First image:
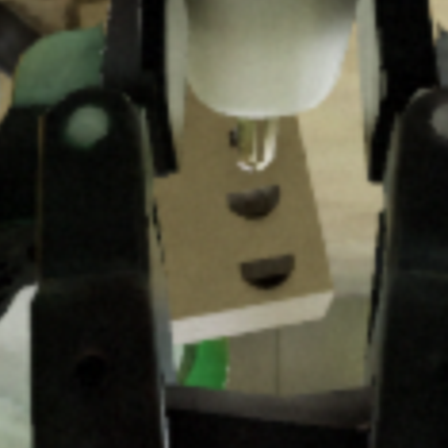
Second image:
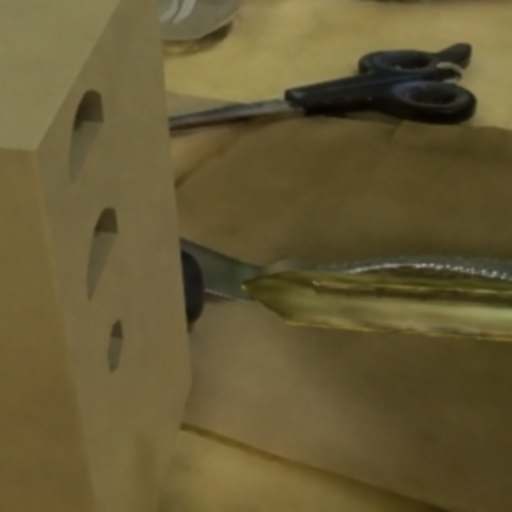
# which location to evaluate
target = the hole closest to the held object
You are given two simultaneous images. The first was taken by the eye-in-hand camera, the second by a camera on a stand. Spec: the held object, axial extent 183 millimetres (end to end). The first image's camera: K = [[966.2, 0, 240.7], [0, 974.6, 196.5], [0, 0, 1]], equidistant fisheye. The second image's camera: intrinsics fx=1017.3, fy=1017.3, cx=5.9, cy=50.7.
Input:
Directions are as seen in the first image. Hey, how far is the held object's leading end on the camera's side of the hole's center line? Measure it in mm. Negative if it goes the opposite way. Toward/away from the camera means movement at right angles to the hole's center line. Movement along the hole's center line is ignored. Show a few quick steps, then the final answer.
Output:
The first image: leading end at [256, 169], hole at [255, 204]
The second image: leading end at [241, 285], hole at [101, 243]
Let g be the gap along the axis, d the offset away from the first image's camera, and s the offset to the right in the first image
s ≈ 0.4 mm
In the first image it looks 8.9 mm out along the axis: 0.28 g + 0.96 d = 8.9
In the second image it looks 19.5 mm out along the axis: 0.96 g + 0.14 d - 0.24 s = 19.5
Solving: g = 19.9 mm, d = 3.5 mm
Final answer: -3.5
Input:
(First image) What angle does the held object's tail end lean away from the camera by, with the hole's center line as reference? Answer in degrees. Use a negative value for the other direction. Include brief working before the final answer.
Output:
If it were straight, the held object would be seen about 18° from end-on
It's seen about 16° from end-on
Its tail end leans 18 - 16 = 2° closer to the camera, so its leading end points farther from the camera
Final answer: -2
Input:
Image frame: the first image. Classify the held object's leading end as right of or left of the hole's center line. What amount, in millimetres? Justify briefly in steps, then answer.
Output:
Leading end at [256, 169], hole at [255, 204]
Gap along the axis ≈ 19.8 mm
Pushed straight in, it lands at [256, 192]
Its miss has a component of 1.3 px right
Scale that way ≈ 3.54 px/mm
Offset = 1.3 / 3.54 = 0.4 mm
Final answer: right, 0.4 mm
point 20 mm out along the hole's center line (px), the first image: [255, 182]
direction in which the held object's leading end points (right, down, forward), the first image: [0.00, 0.24, 0.97]
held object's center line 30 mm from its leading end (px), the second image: [485, 309]
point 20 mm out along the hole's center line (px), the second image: [243, 261]
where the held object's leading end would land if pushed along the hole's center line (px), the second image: [101, 266]
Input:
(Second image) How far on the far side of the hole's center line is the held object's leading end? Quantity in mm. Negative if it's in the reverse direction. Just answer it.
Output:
1.5
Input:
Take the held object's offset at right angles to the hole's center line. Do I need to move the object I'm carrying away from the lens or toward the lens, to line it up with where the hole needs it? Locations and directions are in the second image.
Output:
I need to move it toward the lens.
